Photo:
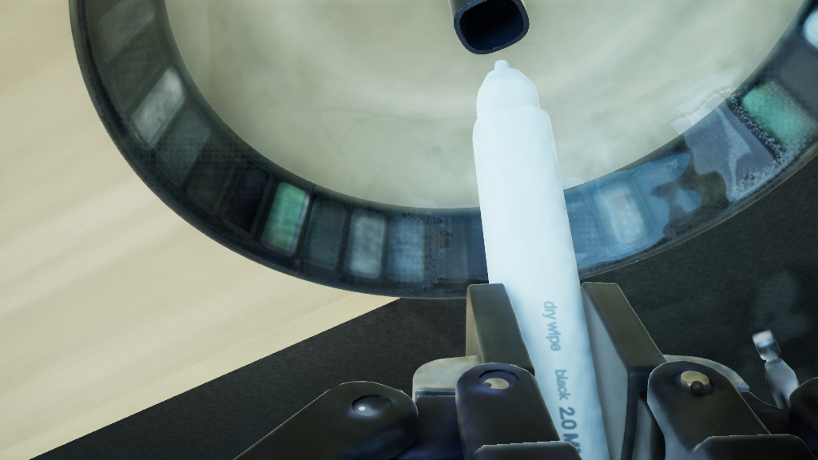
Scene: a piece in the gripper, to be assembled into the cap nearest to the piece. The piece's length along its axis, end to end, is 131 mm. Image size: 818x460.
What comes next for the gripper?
Swing the piece's back end 4° right and 2° to the far side, pivoting on its leading end. Shift the piece 8.3 mm to the near side. Then guide it straight in.
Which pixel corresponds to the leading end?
(501, 63)
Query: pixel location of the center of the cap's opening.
(491, 24)
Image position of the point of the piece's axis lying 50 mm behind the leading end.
(523, 216)
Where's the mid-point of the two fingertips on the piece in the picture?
(538, 329)
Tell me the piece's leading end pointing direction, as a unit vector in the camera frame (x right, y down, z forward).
[-0.03, -0.78, 0.62]
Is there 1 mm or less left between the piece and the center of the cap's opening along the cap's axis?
No
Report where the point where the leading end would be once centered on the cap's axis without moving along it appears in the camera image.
(495, 38)
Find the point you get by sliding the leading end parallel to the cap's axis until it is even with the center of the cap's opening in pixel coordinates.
(497, 49)
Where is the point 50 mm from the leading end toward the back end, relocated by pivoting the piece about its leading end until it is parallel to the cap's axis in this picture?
(542, 217)
